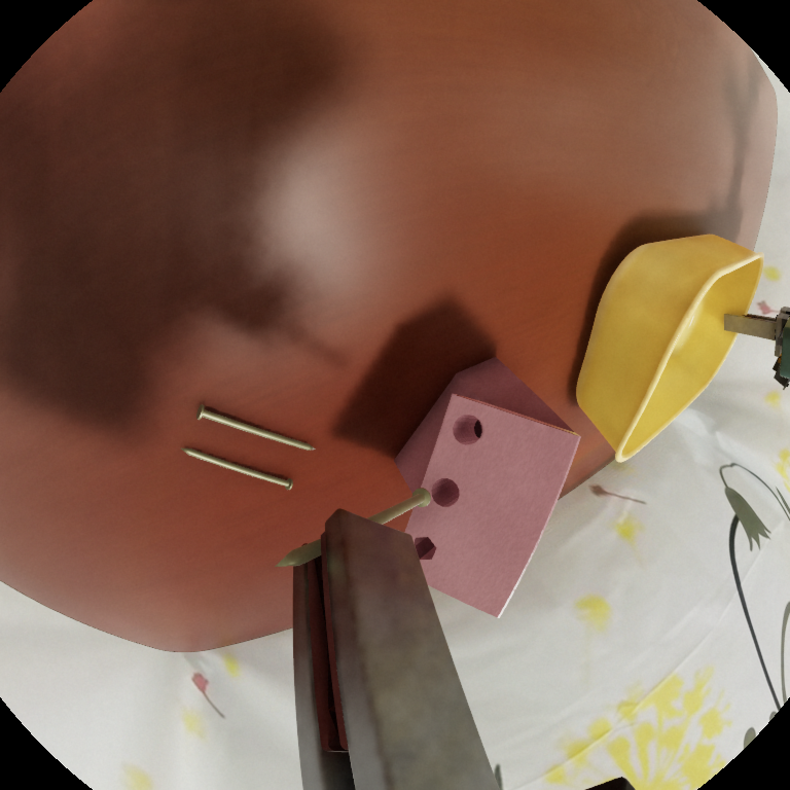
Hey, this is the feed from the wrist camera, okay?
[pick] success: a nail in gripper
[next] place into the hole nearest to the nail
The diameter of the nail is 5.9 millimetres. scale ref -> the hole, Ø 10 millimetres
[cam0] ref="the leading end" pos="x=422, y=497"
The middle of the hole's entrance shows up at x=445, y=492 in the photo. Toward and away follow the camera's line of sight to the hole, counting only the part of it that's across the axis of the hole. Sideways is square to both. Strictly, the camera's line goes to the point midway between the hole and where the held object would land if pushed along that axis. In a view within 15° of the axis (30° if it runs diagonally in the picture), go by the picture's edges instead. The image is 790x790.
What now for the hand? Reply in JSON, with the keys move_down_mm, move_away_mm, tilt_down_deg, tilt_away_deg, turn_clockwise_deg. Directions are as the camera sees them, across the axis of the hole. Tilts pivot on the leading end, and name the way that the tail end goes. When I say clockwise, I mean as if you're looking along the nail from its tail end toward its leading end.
{"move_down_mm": 2.2, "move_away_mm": -2.0, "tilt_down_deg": -1, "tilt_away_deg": -1, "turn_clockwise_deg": 0}
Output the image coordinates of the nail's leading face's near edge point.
x=429, y=493
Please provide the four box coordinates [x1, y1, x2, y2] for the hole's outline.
[431, 478, 459, 506]
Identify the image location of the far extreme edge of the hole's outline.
x=433, y=499
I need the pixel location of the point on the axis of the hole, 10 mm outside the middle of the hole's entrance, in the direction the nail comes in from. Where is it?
x=434, y=498
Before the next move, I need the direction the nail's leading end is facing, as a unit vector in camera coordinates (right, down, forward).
[0.46, 0.06, 0.88]
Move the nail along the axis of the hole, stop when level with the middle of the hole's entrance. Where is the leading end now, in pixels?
x=437, y=489
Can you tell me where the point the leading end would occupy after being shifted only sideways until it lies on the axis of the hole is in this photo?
x=430, y=500
